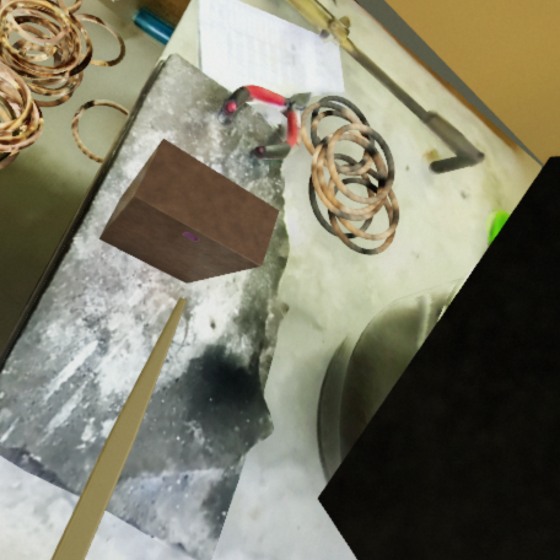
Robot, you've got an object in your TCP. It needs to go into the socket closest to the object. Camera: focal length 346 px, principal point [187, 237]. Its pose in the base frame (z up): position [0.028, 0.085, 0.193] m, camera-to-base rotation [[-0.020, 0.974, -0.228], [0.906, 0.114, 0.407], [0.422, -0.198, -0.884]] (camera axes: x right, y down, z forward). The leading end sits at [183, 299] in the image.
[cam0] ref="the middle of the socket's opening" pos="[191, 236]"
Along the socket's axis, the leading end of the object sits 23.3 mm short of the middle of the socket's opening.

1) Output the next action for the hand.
Tilt the object's tail end 3 degrees to the right and 4 degrees further from the camera, pivoting on its leading end. Turn it 5 degrees clockwise, as seen from its tail end. Move the object 5.5 mm to the left and 4.2 mm further from the camera. Then slide it straight in.
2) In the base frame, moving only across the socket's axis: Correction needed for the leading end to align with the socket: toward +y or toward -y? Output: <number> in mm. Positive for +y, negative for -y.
-3.4
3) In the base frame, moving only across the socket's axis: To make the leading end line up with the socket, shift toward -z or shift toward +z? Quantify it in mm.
5.8 mm -z
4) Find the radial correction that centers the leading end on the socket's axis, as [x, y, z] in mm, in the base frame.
[-1.4, -3.4, -5.8]
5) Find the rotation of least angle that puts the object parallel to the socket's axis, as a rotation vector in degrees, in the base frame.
[1, 3, 4]
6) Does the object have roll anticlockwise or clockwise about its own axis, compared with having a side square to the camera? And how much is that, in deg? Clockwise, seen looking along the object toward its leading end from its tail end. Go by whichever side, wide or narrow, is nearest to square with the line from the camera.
Can't tell exactly from this view: probably between 44 degrees clockwise and 0 degrees. A closer look or another angle would help.
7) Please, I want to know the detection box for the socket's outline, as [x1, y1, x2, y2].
[182, 232, 199, 241]
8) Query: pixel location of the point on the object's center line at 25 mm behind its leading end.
[150, 373]
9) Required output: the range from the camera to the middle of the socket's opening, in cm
12.7 cm
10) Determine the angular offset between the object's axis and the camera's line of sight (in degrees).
74
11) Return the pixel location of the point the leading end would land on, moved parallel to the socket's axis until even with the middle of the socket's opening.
[206, 238]
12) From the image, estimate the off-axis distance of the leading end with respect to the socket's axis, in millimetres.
6.9
